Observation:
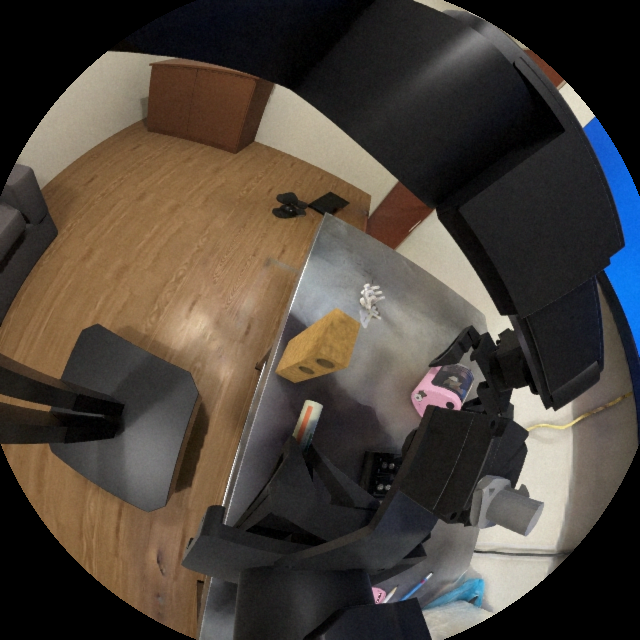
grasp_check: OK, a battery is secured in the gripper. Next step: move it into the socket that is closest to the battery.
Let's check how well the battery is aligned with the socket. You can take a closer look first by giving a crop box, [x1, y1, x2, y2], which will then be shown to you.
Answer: [270, 350, 400, 480]
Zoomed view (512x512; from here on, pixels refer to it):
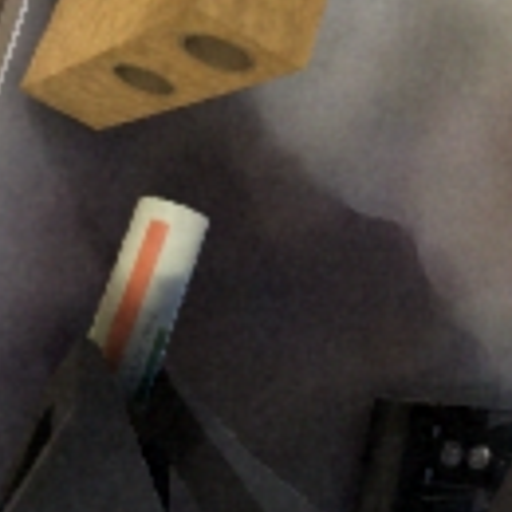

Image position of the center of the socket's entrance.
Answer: [216, 53]

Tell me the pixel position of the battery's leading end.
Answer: [175, 207]

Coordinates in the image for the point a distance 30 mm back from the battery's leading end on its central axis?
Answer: [124, 349]

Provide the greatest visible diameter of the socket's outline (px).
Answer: 71 px

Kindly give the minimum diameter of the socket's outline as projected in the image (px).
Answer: 27 px

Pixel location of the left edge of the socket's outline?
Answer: [182, 41]

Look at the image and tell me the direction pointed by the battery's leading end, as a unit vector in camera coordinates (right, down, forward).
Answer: [0.31, -0.78, 0.54]

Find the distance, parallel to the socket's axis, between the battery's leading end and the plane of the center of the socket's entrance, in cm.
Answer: 3.4 cm

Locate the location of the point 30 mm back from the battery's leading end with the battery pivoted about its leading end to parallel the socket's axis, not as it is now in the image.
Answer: [122, 349]

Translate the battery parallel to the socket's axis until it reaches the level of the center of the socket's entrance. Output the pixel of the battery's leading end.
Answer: [228, 57]

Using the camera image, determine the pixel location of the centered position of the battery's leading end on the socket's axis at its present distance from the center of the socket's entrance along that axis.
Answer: [161, 203]
